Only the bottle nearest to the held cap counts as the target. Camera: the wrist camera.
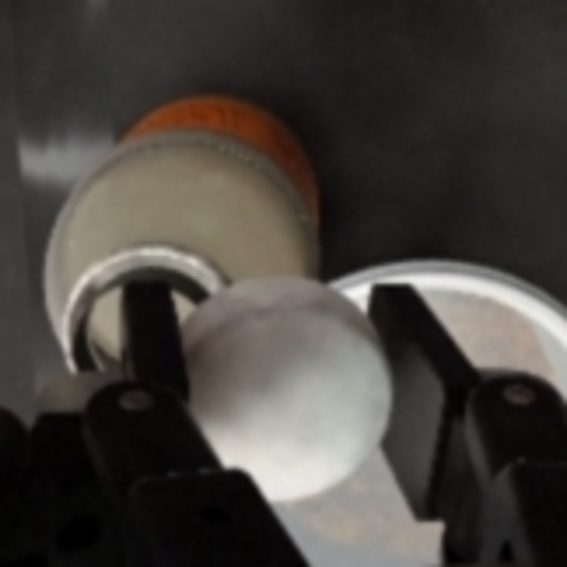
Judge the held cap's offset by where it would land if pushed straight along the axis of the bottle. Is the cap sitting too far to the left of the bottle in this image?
No
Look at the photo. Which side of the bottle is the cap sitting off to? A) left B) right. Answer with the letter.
B
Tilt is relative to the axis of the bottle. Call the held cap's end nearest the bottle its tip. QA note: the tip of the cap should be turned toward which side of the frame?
Right
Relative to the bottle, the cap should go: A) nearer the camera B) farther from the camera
B
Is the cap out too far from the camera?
No
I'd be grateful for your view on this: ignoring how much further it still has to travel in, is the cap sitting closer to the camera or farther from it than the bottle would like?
closer
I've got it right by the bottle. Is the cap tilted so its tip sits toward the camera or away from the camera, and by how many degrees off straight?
Tip toward the camera, 8°
